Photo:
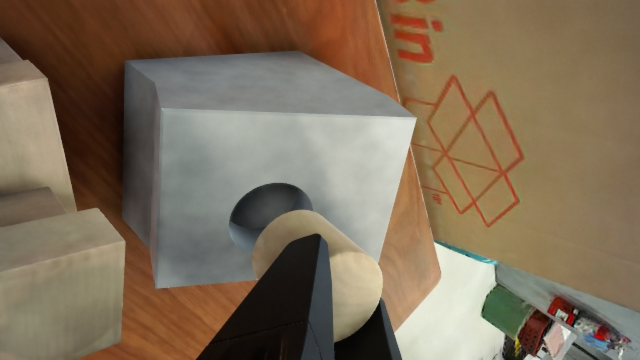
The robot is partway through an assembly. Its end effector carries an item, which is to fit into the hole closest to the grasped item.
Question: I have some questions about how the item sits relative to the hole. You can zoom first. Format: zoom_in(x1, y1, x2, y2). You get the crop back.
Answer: zoom_in(150, 100, 410, 360)
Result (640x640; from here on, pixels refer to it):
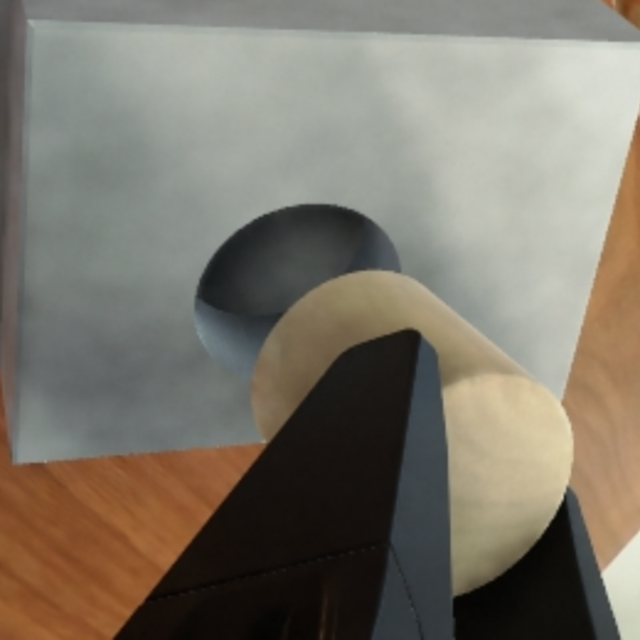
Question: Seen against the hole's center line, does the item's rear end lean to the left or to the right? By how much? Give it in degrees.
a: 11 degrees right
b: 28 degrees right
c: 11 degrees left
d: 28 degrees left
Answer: a
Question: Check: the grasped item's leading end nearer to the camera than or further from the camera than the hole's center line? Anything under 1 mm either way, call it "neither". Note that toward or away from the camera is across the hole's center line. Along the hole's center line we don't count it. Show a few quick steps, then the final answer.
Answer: Leading end at (352, 370), hole at (300, 296)
Gap along the axis ≈ 17.6 mm
Pushed straight in, it lands at (316, 298)
Its miss has a component of 8.6 px further from the camera
Scale that way ≈ 5.64 px/mm
Offset = 8.6 / 5.64 = 1.5 mm
So: Further
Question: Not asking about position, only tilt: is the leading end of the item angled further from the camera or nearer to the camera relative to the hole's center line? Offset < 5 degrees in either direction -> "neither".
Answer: neither
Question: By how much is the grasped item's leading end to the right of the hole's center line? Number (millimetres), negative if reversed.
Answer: 1.9
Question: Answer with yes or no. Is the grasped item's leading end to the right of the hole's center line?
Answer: Yes
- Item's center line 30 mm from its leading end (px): (470, 489)
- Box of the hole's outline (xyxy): [194, 203, 401, 383]
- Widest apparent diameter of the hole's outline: 214 px
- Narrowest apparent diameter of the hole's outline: 171 px
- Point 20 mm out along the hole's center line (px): (340, 379)
